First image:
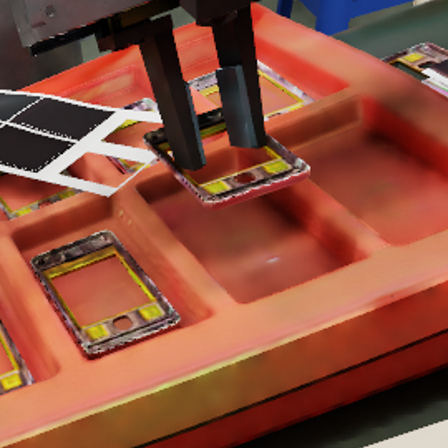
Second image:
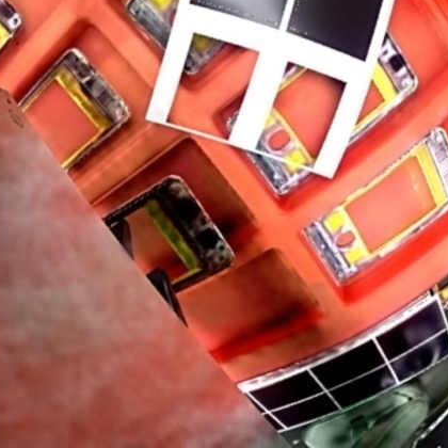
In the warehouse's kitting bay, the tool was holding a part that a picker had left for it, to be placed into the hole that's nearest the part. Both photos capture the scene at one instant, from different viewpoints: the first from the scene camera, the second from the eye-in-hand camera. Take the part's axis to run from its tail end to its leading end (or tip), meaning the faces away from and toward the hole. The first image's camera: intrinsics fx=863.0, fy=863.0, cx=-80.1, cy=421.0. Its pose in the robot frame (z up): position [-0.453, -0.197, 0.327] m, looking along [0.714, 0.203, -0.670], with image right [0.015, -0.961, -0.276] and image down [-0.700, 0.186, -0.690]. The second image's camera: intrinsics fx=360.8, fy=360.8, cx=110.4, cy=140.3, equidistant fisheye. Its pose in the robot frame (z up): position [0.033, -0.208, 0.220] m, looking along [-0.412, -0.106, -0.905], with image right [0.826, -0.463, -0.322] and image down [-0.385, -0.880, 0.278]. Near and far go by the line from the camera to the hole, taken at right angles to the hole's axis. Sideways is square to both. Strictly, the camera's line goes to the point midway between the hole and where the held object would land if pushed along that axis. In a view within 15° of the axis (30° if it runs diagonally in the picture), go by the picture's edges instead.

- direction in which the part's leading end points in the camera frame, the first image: [0.30, 0.74, 0.60]
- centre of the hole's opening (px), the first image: (238, 216)
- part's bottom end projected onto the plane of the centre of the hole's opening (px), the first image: (222, 212)
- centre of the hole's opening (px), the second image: (133, 244)

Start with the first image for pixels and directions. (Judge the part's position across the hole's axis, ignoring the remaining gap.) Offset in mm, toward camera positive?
-4.9 mm
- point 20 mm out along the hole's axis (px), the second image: (123, 264)

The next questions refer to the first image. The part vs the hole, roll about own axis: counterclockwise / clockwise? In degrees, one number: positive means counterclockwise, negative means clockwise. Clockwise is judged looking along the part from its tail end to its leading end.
-5

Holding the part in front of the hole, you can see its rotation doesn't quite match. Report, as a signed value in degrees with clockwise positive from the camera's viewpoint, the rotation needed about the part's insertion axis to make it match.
-5 degrees

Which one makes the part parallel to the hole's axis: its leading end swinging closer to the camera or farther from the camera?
farther

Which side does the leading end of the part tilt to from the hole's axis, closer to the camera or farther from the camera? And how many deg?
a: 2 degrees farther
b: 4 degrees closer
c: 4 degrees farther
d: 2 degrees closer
b
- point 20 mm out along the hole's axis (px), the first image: (237, 182)
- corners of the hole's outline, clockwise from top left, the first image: (130, 185), (236, 145), (372, 253), (242, 303)

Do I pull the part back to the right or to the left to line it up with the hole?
right
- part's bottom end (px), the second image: (121, 263)
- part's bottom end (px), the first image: (219, 159)
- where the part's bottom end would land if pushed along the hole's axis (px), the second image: (138, 231)

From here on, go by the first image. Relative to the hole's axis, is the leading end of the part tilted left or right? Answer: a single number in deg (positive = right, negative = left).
2

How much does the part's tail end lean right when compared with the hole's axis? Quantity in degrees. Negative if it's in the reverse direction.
-2

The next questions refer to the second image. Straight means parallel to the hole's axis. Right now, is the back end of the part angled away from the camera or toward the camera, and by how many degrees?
Toward the camera, 5 degrees

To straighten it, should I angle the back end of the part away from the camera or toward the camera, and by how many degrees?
Away from the camera, 5 degrees
